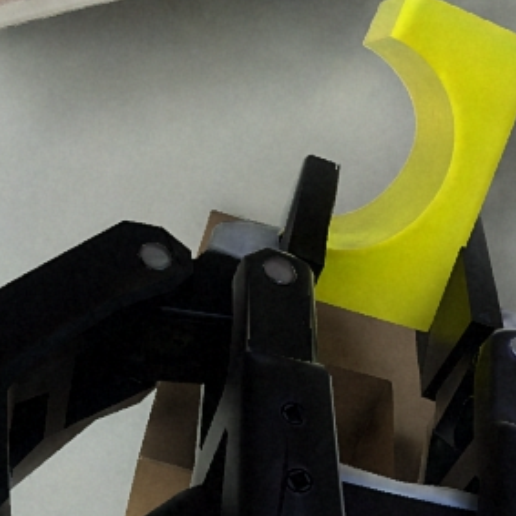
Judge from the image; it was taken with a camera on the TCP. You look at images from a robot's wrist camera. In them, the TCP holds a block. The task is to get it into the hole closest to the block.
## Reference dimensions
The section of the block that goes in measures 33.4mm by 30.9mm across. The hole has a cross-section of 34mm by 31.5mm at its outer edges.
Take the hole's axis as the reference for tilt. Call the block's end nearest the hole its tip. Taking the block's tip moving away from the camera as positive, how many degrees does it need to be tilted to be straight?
17°

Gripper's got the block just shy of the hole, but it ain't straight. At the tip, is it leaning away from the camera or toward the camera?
Toward

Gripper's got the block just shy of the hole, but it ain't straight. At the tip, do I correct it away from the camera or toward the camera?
Away

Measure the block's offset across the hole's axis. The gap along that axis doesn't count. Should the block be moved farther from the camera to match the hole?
No

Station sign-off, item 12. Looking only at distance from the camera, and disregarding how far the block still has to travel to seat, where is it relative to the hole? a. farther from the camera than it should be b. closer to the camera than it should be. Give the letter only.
a

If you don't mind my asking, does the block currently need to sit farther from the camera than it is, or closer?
closer

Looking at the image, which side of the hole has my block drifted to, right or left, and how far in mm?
Left, 5.4 mm
